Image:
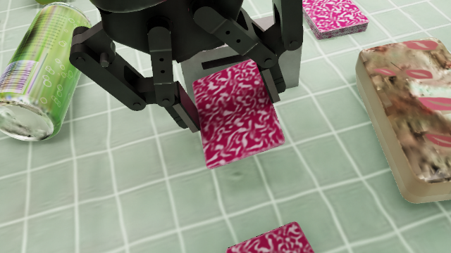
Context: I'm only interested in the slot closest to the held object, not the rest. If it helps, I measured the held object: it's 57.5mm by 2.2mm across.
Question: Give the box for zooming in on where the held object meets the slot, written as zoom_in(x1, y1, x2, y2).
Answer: zoom_in(100, 0, 320, 220)
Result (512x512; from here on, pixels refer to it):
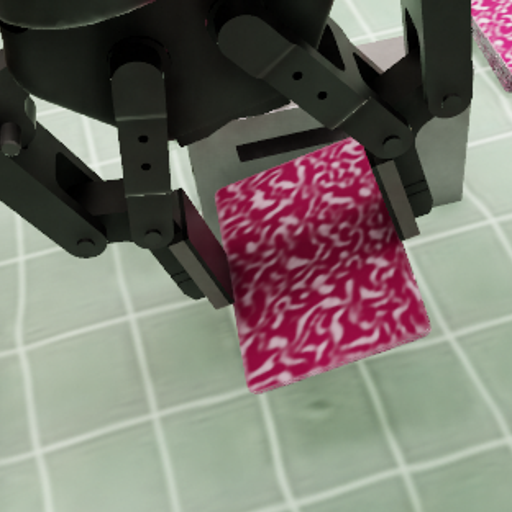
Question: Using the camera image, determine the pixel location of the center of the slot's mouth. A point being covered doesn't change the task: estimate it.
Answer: (321, 135)
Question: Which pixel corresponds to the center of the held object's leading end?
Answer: (289, 161)
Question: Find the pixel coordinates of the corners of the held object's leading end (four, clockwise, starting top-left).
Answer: (216, 187), (361, 130), (363, 135), (218, 191)
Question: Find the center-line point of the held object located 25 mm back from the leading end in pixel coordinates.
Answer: (301, 211)
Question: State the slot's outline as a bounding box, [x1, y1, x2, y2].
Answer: [235, 108, 404, 163]
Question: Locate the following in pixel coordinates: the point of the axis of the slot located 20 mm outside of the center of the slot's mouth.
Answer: (336, 170)
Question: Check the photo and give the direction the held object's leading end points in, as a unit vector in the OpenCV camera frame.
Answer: [-0.17, -0.77, 0.62]
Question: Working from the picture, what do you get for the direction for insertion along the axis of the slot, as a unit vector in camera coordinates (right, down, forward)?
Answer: [-0.24, -0.73, 0.64]
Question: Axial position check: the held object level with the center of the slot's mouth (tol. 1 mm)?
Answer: no
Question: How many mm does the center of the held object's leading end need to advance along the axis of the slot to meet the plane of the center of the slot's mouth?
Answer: 13 mm
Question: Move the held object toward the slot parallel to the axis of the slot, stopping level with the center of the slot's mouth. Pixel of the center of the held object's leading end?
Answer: (281, 139)
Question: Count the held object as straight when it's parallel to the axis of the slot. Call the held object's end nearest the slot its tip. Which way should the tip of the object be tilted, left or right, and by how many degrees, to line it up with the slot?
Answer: Left, 4 degrees
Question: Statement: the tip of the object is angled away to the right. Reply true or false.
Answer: true
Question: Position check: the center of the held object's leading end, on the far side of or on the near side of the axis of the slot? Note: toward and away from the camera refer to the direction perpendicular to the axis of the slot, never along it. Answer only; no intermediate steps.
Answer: near side
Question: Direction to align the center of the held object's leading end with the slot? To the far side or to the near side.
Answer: far side
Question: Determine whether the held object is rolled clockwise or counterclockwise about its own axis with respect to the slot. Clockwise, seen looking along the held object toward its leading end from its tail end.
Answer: counterclockwise
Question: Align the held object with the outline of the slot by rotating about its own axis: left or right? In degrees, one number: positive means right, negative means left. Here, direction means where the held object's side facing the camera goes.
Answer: 15
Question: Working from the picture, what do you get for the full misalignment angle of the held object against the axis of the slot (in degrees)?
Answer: 4
